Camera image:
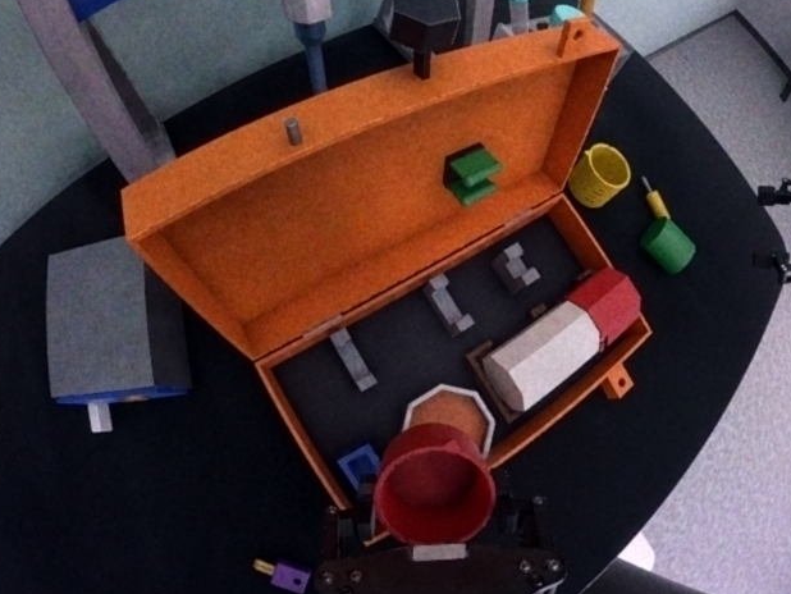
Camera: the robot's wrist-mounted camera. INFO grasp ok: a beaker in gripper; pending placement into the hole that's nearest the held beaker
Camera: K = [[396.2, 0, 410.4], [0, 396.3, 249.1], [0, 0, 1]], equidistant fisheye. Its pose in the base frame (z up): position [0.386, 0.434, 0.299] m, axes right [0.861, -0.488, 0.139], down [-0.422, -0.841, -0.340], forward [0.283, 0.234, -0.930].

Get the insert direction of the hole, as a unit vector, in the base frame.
[0.00, 0.00, -1.00]

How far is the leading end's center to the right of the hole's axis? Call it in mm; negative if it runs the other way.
-24

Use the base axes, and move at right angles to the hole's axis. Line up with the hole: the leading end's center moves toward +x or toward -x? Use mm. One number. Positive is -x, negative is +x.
-28

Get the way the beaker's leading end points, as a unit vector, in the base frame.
[0.22, 0.08, -0.97]

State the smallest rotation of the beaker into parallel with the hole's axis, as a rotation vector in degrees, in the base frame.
[-4, 13, 0]

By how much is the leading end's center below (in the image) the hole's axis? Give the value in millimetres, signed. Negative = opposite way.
14

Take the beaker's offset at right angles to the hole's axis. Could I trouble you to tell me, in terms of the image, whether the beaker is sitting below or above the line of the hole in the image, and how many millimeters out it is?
Below, 14 mm

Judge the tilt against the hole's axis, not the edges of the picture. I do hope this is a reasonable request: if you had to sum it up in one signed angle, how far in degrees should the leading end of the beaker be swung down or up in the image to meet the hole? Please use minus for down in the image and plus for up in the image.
-10°
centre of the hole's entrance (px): x=449, y=431
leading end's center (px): x=432, y=468
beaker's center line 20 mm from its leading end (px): x=433, y=482
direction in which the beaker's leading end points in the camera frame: [0.02, 0.17, 0.98]

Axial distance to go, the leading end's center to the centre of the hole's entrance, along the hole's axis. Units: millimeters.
Can't tell exactly from nearly end-on: roughly 38 to 69 mm. A side view would help.
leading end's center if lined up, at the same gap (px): x=474, y=442
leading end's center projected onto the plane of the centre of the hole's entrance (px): x=415, y=452
